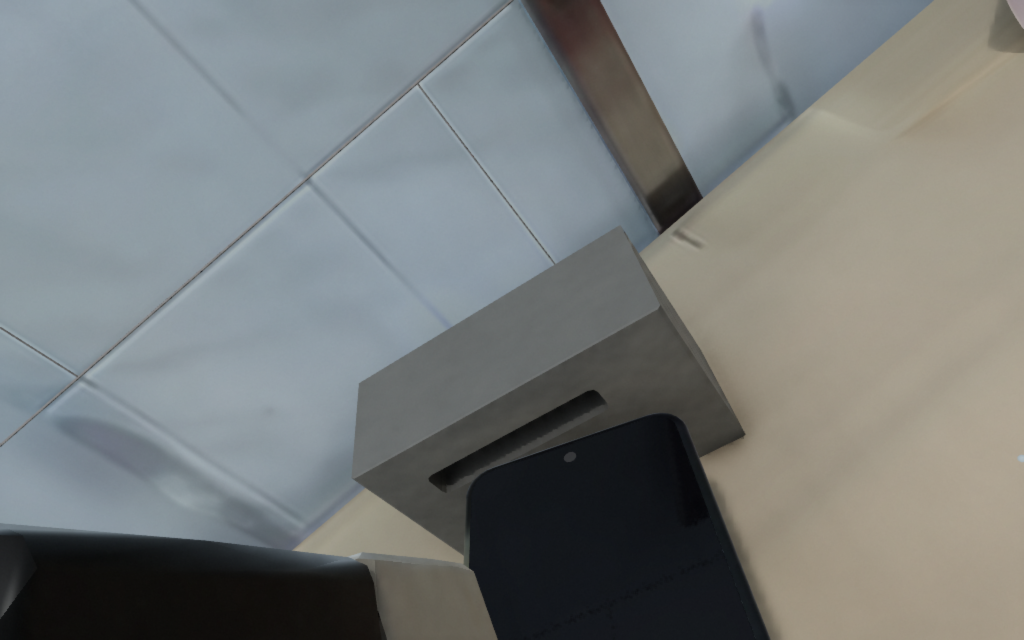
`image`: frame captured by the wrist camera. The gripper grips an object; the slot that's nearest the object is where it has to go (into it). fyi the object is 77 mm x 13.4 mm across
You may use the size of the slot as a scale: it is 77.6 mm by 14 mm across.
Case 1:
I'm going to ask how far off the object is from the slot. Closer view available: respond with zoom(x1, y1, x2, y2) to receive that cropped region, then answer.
zoom(200, 20, 820, 640)
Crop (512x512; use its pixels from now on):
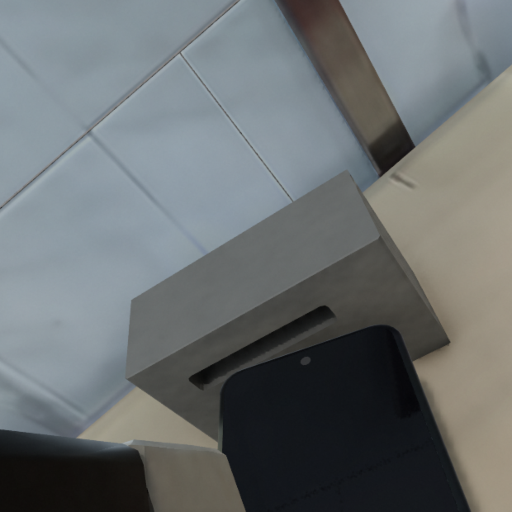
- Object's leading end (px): (308, 356)
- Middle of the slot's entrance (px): (260, 350)
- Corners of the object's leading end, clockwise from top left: (228, 371), (382, 319), (391, 341), (240, 390)
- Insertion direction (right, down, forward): [-0.13, -0.62, 0.77]
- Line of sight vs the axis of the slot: 50°
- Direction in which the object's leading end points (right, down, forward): [-0.03, -0.52, 0.85]
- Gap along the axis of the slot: 23.8 mm
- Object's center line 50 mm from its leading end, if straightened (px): (337, 469)

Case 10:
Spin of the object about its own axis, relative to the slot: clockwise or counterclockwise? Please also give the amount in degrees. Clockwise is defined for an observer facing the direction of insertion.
Clockwise, 11°

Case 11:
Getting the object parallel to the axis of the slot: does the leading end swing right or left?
Left

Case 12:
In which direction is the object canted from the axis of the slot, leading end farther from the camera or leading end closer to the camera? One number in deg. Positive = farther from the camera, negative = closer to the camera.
8

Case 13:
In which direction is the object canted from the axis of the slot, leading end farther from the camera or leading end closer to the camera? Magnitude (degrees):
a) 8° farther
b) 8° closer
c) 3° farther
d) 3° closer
a

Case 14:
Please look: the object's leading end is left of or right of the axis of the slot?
Right

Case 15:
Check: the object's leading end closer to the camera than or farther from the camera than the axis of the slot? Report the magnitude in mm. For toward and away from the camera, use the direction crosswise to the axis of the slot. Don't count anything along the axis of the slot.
Closer, 17.8 mm
